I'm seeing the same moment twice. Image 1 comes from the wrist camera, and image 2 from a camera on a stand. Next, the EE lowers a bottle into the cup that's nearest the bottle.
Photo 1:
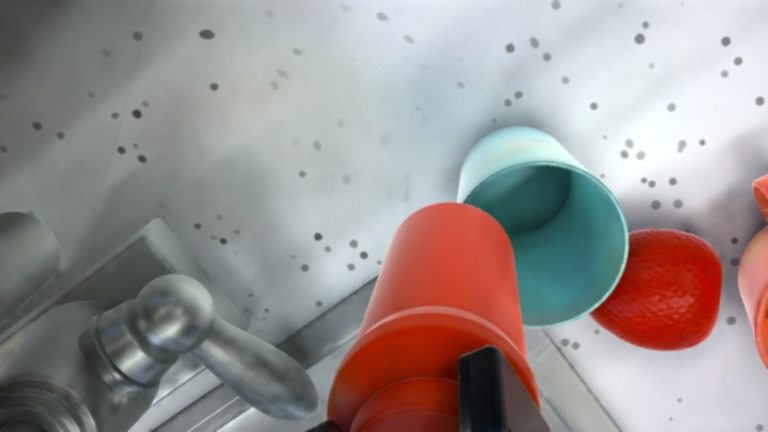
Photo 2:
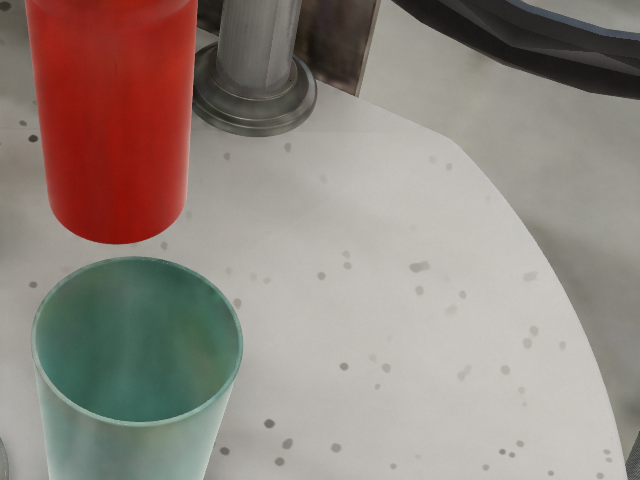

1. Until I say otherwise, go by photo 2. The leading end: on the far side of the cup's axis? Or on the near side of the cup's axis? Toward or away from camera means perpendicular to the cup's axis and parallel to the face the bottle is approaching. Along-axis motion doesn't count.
far side
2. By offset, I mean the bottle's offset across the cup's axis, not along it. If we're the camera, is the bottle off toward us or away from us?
away from us
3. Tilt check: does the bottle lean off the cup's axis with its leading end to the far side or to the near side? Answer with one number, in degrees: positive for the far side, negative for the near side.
-2
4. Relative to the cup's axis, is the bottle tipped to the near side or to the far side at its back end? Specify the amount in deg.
far side, 2 deg
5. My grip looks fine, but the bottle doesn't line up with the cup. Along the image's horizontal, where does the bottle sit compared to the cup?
To the left of it.
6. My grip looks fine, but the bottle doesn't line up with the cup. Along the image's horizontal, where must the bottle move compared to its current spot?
To the right of it.
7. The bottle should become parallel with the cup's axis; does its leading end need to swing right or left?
left
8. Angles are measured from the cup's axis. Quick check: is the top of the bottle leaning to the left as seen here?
Yes.
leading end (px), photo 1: [450, 259]
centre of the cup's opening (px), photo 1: [538, 247]
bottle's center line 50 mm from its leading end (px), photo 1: [440, 357]
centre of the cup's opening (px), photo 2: [138, 336]
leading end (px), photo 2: [118, 197]
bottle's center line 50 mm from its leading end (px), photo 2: [112, 24]
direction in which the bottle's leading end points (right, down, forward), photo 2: [-0.08, 0.68, 0.73]
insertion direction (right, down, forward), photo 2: [-0.15, 0.65, 0.75]
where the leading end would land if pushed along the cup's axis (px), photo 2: [114, 255]
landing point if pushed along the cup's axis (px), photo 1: [449, 232]
